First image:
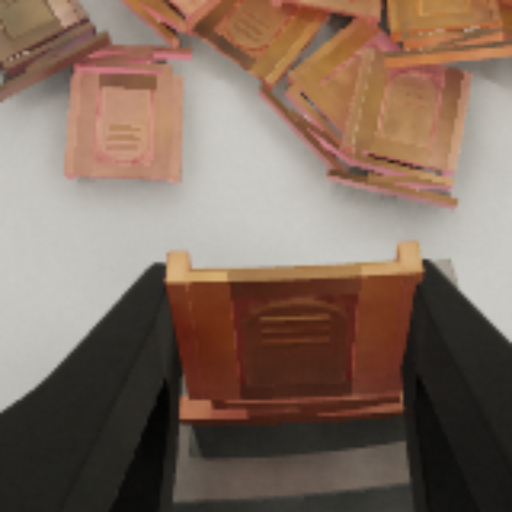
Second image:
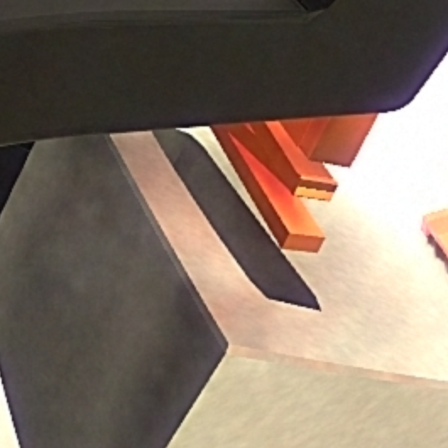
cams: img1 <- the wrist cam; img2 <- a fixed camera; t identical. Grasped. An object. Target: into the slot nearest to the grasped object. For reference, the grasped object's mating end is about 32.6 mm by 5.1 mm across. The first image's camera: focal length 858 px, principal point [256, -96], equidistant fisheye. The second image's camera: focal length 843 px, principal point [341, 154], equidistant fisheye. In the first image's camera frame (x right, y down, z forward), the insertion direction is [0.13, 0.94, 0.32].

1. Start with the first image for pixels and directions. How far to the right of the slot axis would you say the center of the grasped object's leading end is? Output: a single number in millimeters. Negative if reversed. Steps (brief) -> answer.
Leading end at [295, 411], slot at [311, 431]
Gap along the axis ≈ 5.2 mm
Pushed straight in, it lands at [299, 431]
Its miss has a component of 11.9 px to the left
Scale that way ≈ 6.88 px/mm
Offset = 11.9 / 6.88 = 1.7 mm
=> -1.7
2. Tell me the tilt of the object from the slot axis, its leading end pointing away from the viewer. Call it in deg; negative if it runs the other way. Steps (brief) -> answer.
If it were straight, the object would be seen about 38° from end-on
It's seen about 28° from end-on
Its back end leans 38 - 28 = 10° toward the viewer, so its leading end points away from the viewer
=> 10
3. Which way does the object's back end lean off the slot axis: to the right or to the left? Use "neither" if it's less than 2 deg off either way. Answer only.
right
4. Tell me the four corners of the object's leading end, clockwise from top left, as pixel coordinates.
[181, 401], [408, 392], [411, 416], [180, 425]
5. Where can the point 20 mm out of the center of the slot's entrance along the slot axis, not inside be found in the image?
[297, 345]
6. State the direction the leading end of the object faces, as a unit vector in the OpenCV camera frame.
[0.04, 0.88, 0.47]
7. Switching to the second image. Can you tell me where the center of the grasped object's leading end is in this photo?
[239, 153]
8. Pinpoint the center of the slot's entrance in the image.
[221, 202]
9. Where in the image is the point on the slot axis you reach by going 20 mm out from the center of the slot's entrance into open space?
[318, 39]
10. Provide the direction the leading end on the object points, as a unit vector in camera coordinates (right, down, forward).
[-0.43, 0.82, 0.37]
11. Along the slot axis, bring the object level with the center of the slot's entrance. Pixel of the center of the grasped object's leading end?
[216, 193]
